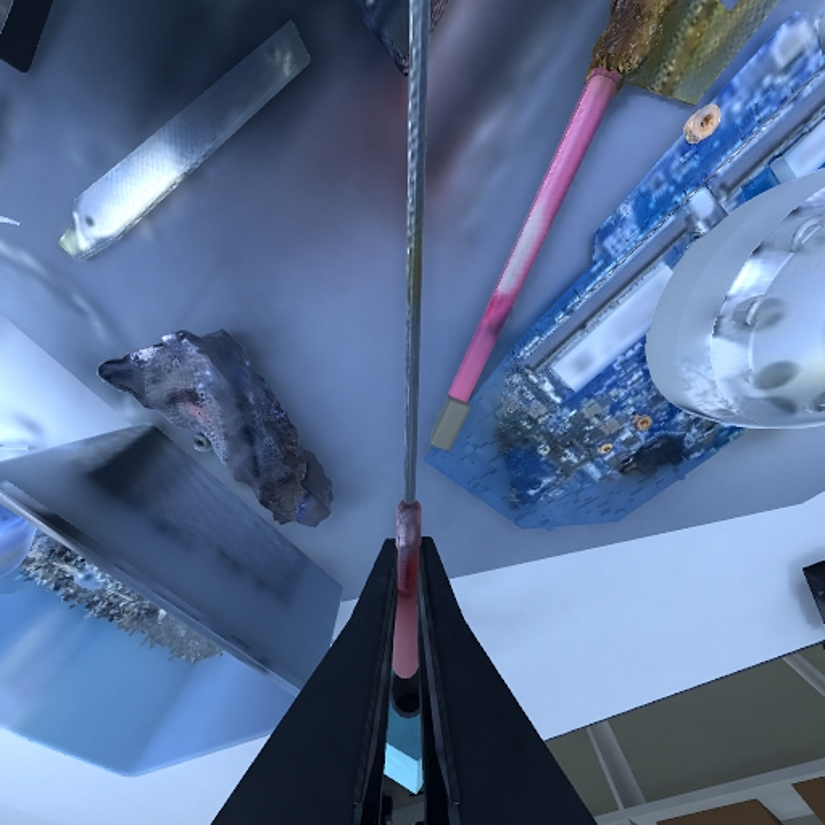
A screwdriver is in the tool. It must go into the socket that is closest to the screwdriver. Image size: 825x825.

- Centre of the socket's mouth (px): [408, 688]
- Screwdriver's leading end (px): [405, 663]
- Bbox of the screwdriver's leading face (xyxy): [392, 648, 418, 680]
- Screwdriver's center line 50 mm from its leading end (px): [407, 577]
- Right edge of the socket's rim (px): [425, 688]
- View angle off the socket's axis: 23°
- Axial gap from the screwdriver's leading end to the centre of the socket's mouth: 2.30 cm
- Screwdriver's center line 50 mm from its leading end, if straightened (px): [406, 580]
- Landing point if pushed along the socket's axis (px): [404, 693]
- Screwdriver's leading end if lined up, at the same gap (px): [409, 657]

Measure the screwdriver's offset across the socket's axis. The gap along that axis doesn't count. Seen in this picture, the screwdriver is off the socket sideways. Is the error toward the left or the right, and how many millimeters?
Toward the left, 1.7 mm

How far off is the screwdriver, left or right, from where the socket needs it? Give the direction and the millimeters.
1.7 mm left

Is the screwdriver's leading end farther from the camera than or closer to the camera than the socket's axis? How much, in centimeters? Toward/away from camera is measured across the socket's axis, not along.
Closer, 0.20 cm

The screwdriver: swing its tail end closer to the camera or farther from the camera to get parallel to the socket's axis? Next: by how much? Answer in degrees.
Closer, 1°

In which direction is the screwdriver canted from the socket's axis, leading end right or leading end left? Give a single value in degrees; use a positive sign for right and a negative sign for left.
0
